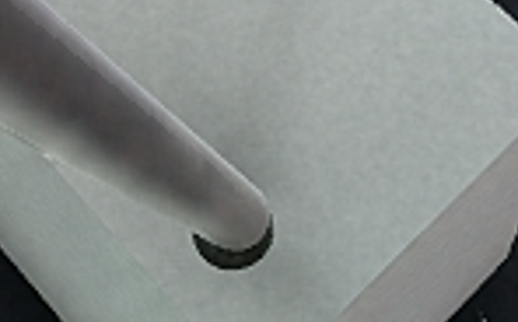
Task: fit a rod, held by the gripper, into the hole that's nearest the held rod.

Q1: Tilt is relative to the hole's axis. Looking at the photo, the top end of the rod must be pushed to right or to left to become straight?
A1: right
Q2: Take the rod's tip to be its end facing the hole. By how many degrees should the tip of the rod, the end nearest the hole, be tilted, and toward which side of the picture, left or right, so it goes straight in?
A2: 8° to the left
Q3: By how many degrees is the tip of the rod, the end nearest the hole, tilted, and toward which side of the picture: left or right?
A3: 8° to the right
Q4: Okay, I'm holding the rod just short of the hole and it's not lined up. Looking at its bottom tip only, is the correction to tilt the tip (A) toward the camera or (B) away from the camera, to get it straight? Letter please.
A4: A
